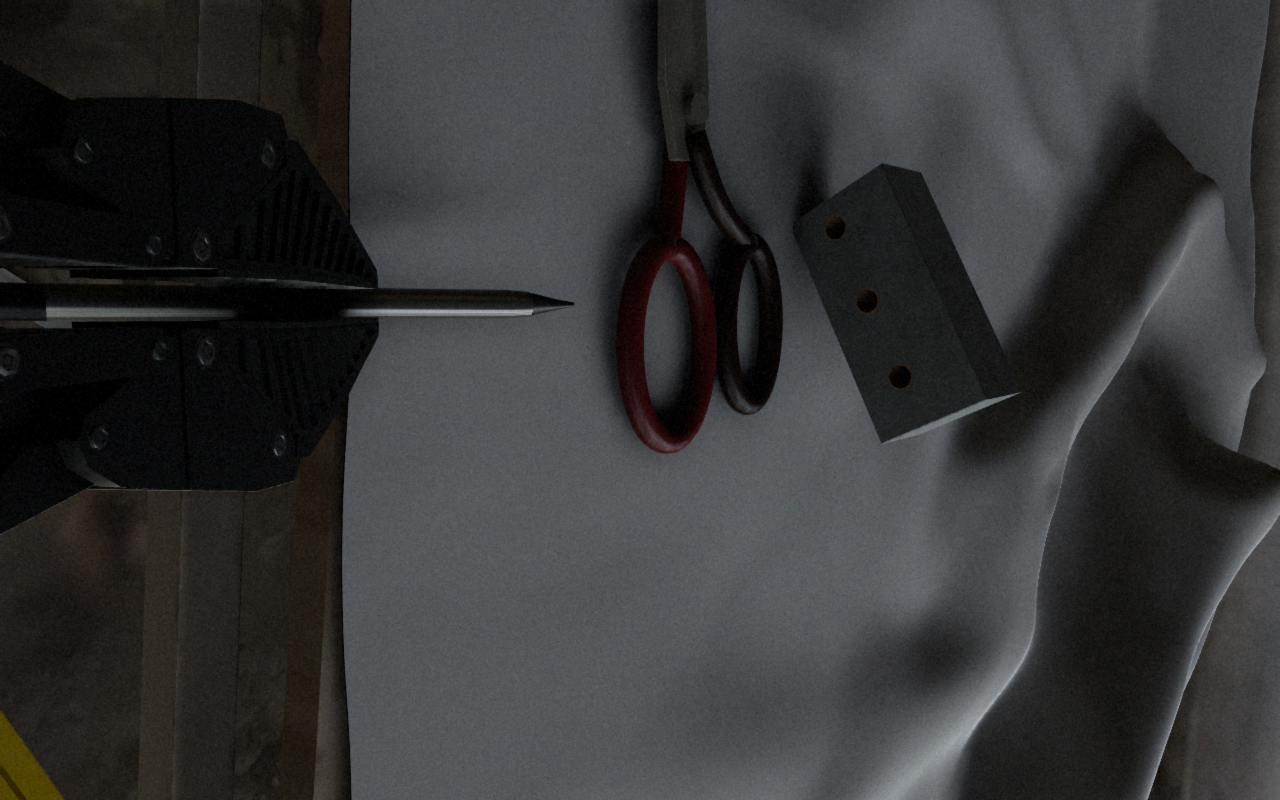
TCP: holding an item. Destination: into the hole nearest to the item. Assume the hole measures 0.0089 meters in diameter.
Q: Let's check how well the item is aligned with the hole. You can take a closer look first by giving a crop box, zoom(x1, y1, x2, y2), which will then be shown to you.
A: zoom(330, 0, 980, 650)
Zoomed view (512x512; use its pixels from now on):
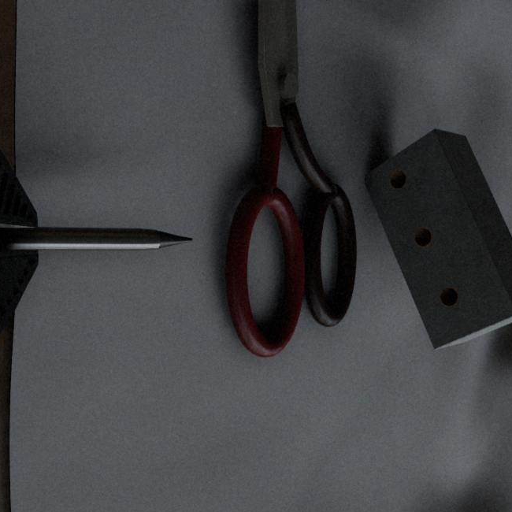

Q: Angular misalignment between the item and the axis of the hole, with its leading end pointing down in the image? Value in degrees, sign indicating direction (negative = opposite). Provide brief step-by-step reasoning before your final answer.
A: Leading end at [192, 239]
50 mm back along its center line: [49, 239]
If it were straight, that would be at [67, 241]
The difference has a component of 2.1 px up in the image
At about 3.39 px/mm, that's 2.1 / 3.39 = 0.6 mm
Its tail end leans asin(0.6 / 50) = 1° that way, so its leading end points down in the image
Final answer: 1

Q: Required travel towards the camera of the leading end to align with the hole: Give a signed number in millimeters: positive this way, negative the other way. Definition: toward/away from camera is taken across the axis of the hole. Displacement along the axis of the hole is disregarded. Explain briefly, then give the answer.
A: Leading end at [192, 239], hole at [423, 237]
Gap along the axis ≈ 156.7 mm
Pushed straight in, it lands at [416, 237]
Its miss has a component of 6.2 px farther from the camera
Scale that way ≈ 1.8 px/mm
Offset = 6.2 / 1.8 = 3.4 mm
Final answer: 3.4

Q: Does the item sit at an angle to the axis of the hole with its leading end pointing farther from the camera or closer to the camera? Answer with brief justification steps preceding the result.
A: If it were straight, the item would be seen about 46° from end-on
It's seen about 60° from end-on
Its tail end leans 60 - 46 = 14° farther from the camera, so its leading end points closer to the camera
Final answer: closer

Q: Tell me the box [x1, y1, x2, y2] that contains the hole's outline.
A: [415, 228, 431, 246]

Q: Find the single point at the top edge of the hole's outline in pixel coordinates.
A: [423, 228]
